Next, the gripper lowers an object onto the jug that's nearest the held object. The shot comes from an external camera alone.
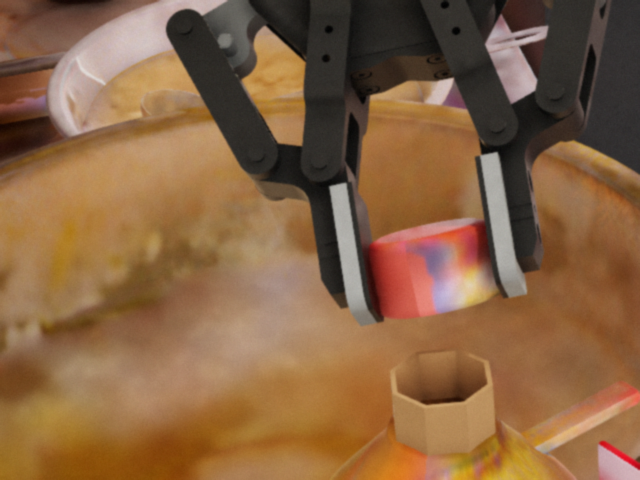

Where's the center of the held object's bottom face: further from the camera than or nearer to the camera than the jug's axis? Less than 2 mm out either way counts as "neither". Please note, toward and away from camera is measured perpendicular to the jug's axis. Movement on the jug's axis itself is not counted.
further
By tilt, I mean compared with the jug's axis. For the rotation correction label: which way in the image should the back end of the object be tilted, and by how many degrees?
Right, 9°
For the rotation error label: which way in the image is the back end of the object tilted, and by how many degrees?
Left, 9°
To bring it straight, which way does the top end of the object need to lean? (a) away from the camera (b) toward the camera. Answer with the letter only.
b
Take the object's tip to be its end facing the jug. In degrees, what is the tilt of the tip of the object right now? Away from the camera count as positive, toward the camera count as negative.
-25°
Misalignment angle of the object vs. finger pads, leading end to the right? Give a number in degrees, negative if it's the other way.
0
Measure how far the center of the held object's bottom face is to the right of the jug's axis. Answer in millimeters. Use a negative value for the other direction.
+1.9
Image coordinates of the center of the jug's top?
[440, 377]
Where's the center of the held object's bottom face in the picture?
[442, 304]
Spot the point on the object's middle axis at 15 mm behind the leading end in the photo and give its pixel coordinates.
[431, 253]
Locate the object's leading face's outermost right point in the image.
[503, 291]
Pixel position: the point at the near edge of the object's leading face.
[439, 314]
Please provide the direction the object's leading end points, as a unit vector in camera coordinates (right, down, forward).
[0.22, 0.97, 0.11]
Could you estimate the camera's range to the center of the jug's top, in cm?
72.4 cm
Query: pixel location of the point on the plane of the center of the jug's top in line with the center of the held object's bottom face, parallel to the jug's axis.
[444, 329]
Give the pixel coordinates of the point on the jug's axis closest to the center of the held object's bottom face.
[439, 351]
